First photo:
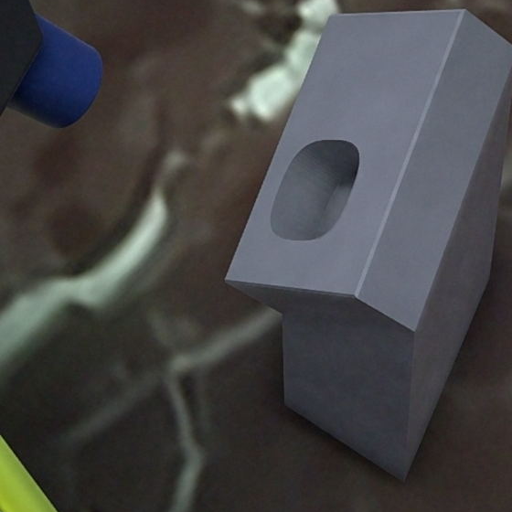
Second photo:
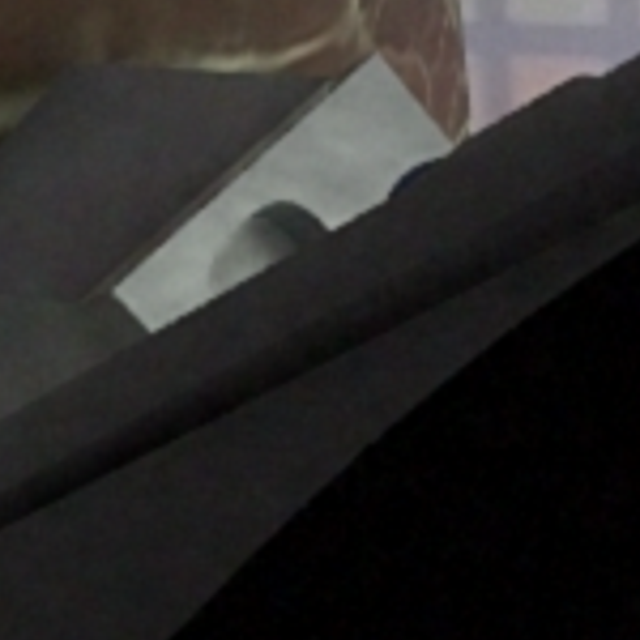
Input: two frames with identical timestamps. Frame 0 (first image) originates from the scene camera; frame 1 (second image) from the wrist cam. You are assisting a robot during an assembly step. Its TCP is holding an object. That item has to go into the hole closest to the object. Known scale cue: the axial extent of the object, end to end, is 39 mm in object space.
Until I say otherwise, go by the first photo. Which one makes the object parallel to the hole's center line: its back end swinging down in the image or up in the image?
up

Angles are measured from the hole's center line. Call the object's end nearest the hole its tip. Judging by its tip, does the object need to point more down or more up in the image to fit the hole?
down

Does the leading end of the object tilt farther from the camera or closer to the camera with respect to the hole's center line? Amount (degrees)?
farther, 6°

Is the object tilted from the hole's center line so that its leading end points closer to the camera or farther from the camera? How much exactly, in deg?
farther, 6°

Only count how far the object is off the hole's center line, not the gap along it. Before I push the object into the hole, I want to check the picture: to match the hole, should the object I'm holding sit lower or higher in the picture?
higher

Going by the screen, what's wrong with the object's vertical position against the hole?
It's low
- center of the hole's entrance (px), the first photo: [314, 189]
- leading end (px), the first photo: [71, 87]
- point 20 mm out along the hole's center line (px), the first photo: [241, 143]
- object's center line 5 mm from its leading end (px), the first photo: [50, 76]
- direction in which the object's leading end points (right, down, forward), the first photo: [0.60, 0.34, 0.73]
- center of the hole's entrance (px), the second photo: [285, 278]
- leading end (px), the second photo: [443, 233]
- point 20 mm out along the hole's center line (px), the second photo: [345, 259]
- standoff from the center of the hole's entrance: 56.0 mm
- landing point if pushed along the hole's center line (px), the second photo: [243, 295]
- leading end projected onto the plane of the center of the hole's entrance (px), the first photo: [292, 220]
